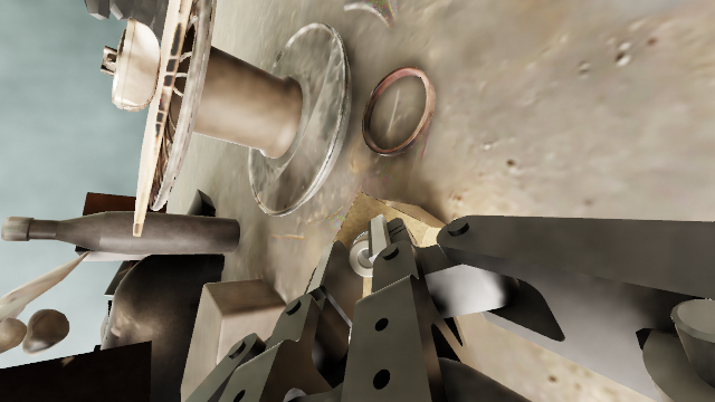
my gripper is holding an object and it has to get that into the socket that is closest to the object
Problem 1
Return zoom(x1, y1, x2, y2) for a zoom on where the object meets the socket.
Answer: zoom(340, 200, 460, 320)
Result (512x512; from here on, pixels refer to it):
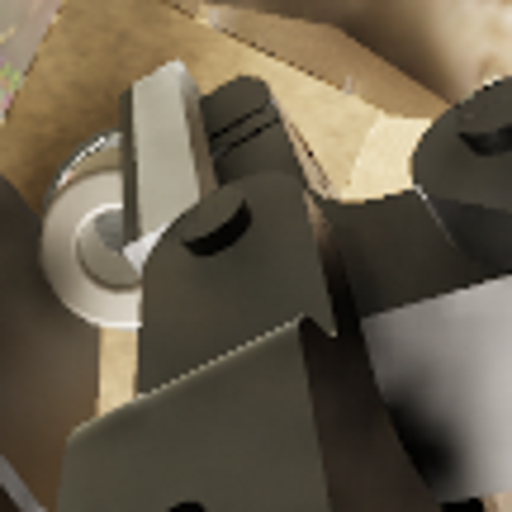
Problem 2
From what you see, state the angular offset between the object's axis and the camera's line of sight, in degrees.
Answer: 17°
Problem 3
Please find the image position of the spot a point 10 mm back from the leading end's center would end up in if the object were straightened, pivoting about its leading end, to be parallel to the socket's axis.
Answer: x=129, y=225
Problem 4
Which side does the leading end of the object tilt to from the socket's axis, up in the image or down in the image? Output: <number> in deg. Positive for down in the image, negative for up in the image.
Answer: -13
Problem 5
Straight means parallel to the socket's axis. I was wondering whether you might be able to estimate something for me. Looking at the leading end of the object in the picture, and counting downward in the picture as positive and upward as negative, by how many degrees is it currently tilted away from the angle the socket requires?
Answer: -13°
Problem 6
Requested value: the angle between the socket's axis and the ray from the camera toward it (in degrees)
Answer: 4°
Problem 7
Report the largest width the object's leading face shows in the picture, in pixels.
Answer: 155 px
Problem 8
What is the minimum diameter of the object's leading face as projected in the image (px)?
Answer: 148 px
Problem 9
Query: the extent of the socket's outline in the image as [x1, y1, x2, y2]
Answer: [48, 130, 239, 324]
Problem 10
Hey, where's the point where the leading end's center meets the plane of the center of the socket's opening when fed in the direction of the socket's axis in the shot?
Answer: x=130, y=217
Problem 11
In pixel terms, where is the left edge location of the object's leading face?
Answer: x=54, y=217
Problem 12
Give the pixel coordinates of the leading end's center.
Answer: x=130, y=219
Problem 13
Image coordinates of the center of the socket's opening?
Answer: x=143, y=226
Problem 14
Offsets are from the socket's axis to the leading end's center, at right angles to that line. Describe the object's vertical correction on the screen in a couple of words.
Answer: Move it down
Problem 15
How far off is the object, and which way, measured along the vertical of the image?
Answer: 1.0 mm toward the top
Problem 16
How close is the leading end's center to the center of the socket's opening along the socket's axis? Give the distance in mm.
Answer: Unclear when looking along the axis: probably 0 to 13 mm. A side view would help.
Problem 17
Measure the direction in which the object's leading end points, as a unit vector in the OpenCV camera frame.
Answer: [0.16, -0.09, 0.98]
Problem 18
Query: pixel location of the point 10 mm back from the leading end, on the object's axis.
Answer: x=119, y=247
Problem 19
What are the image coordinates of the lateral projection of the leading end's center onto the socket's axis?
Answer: x=143, y=229
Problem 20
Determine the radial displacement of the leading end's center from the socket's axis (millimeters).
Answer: 1.8 mm
